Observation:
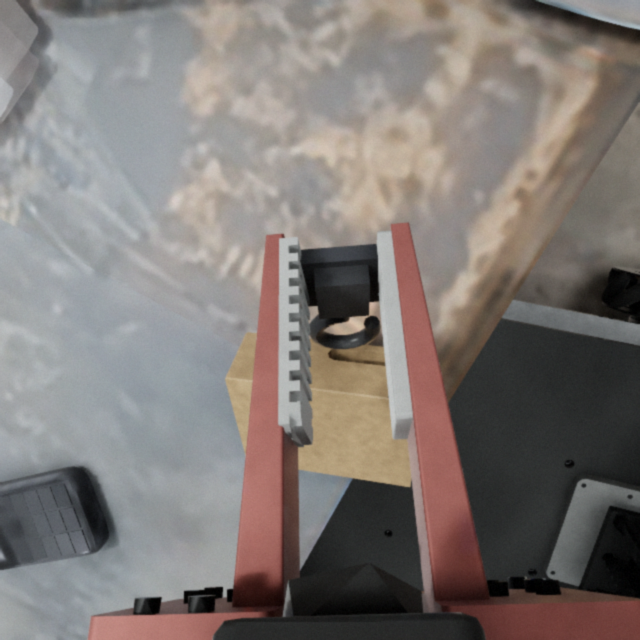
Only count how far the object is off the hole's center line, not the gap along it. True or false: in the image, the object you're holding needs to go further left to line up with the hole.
False

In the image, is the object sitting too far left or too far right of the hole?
Left

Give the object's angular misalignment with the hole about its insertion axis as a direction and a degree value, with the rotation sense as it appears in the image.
anticlockwise 13.1 deg

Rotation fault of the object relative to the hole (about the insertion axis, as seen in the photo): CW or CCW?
CCW

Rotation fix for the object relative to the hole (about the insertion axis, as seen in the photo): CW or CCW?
CW

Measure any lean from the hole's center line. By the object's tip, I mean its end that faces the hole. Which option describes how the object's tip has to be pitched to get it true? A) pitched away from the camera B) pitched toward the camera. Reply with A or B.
B

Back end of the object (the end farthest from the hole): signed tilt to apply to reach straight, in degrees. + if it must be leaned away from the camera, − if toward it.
18.7°
